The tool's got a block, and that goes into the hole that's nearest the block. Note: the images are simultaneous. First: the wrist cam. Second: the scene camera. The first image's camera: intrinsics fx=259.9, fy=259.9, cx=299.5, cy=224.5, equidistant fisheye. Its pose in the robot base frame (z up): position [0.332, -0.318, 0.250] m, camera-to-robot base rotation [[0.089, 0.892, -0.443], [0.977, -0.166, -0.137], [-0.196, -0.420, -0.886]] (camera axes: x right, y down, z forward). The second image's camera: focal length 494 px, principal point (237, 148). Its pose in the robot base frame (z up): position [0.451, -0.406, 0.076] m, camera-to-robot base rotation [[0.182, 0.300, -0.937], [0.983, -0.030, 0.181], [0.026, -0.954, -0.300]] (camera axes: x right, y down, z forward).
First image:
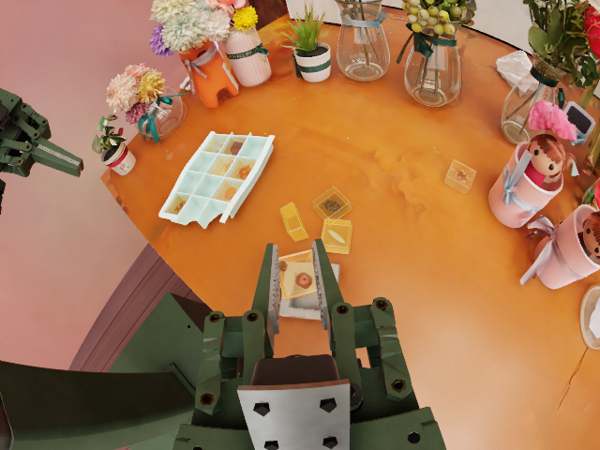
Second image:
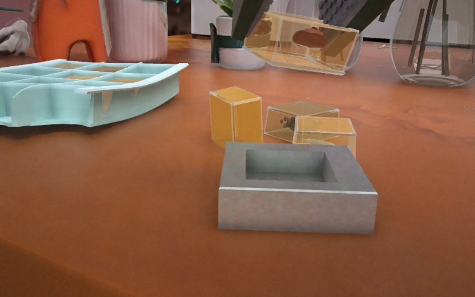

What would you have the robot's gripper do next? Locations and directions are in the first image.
Swing the block's top 9° left, pivoting on its bottom. Turn it 20° clockwise, as seen from its top. Move the block 3.7 mm down in the image. Then guide it straight in.
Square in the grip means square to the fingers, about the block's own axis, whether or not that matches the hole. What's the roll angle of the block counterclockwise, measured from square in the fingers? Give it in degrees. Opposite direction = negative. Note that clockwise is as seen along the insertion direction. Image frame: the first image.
9
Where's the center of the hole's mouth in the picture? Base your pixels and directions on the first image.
(307, 291)
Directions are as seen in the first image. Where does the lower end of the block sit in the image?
(298, 277)
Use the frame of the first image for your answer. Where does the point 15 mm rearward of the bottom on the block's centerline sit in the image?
(298, 273)
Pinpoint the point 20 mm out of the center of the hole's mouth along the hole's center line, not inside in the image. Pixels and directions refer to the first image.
(303, 286)
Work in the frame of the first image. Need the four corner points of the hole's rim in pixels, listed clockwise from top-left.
(293, 272), (326, 274), (322, 310), (288, 307)
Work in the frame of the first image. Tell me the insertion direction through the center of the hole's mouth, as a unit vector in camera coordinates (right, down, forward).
[0.20, 0.42, 0.89]
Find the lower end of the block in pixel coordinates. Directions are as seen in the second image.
(290, 62)
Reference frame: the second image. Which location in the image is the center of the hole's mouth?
(288, 164)
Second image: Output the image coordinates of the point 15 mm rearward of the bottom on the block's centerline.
(300, 19)
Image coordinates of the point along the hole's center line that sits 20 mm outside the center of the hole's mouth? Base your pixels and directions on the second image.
(291, 112)
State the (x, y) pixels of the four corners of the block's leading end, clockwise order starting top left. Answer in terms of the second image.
(240, 49), (306, 58), (345, 76), (271, 66)
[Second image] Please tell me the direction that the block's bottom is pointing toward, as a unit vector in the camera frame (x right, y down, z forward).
[-0.19, 0.93, 0.31]
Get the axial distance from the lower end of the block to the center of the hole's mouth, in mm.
37.5 mm
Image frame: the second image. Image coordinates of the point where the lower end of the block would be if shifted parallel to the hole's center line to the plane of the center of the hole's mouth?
(285, 161)
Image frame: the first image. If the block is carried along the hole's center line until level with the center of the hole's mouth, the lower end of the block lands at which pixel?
(306, 287)
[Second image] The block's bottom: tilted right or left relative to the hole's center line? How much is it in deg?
Left, 9°
